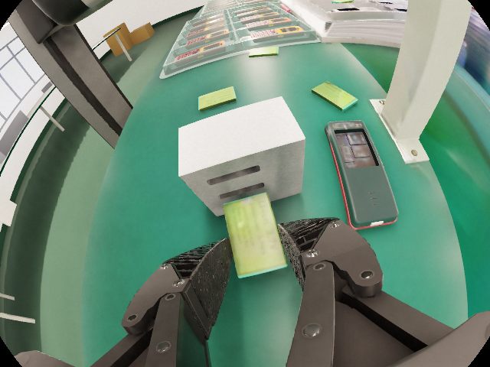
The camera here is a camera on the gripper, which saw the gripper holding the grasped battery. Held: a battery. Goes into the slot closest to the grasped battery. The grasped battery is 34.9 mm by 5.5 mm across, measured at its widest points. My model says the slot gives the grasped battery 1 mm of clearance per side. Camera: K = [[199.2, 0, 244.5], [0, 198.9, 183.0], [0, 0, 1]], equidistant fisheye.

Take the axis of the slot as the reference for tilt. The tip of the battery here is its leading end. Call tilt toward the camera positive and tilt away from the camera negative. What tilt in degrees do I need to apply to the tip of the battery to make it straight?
-5.4°

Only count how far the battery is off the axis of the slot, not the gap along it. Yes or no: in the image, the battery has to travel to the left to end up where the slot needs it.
Yes

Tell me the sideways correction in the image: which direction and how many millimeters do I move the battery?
Left, 1.7 mm
